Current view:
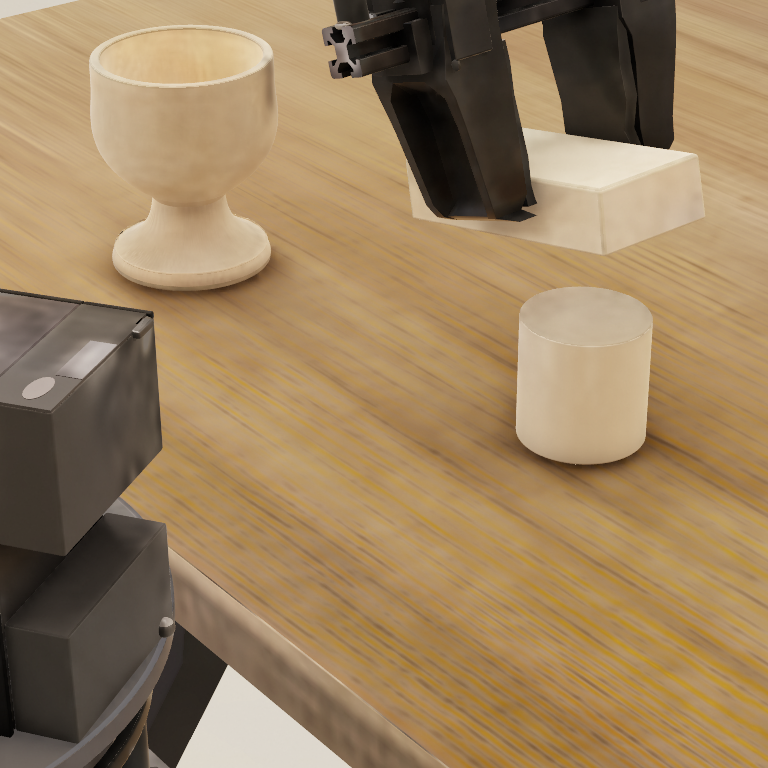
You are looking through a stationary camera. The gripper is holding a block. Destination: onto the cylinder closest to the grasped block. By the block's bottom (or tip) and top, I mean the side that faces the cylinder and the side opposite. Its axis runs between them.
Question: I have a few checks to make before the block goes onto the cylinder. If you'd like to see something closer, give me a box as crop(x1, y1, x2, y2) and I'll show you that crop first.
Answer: crop(330, 110, 720, 500)
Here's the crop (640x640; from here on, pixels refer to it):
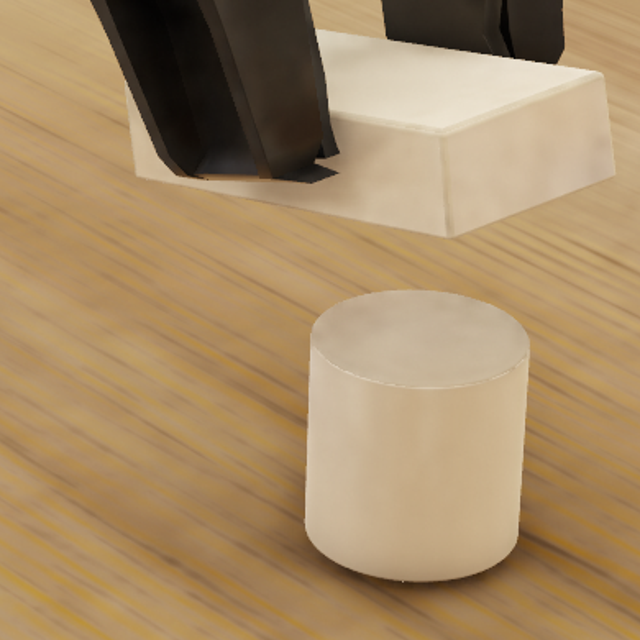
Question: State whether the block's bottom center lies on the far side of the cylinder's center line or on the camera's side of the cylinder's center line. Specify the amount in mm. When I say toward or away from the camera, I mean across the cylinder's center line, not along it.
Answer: 6.6 mm to the far side
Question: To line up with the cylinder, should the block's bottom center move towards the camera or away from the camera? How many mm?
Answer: 6.6 mm towards
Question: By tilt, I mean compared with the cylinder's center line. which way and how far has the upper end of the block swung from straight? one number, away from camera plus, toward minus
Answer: +7.3°
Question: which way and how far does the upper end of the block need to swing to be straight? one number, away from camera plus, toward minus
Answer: -7.3°
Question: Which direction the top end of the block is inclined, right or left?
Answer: It is inclined to the left.
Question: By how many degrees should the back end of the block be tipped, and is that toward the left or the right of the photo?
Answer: 7.5°, toward the right.
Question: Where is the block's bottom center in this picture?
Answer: (369, 177)
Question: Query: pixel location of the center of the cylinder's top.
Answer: (420, 336)
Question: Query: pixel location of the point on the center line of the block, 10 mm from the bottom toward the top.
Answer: (361, 105)
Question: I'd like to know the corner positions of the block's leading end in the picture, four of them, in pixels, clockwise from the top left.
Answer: (134, 178), (293, 120), (617, 176), (454, 242)
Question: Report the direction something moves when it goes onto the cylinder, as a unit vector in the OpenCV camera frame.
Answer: [0.01, 0.88, 0.47]
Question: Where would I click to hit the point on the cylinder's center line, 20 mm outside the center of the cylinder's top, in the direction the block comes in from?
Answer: (426, 200)
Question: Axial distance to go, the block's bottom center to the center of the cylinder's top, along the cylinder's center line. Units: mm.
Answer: 20.1 mm
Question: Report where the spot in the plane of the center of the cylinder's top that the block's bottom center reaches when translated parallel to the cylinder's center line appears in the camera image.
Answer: (364, 312)
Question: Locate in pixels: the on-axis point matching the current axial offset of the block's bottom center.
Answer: (426, 199)
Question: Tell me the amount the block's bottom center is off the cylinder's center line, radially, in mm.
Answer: 10.1
